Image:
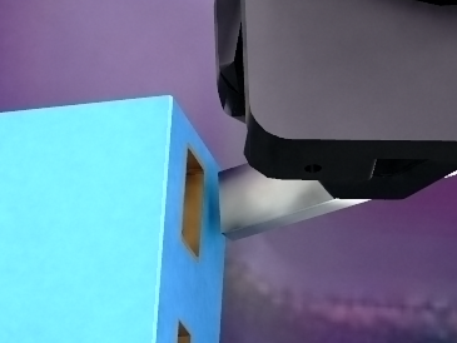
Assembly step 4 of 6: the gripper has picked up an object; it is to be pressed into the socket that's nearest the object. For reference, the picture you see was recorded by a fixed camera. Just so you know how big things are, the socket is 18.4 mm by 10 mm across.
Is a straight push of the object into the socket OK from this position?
No. Swing the object's rear end 10° down in the image and 10° away from the camera, pivoting on its leading end. Roll it 4° clockwise, as seen from its rear end. Shift the object 9.1 mm towards the camera. Then slide it straight in.
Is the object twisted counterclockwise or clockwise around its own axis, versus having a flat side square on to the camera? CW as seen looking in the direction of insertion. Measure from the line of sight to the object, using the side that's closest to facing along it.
Clockwise
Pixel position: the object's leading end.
[225, 206]
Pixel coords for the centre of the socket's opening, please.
[193, 202]
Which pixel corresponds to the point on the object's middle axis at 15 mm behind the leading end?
[295, 185]
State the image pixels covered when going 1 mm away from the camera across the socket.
1.6
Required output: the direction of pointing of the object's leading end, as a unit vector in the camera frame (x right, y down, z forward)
[-0.85, 0.26, 0.46]
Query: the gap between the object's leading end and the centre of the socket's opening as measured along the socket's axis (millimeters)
3.5 mm
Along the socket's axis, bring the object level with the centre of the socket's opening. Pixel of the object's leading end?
[208, 208]
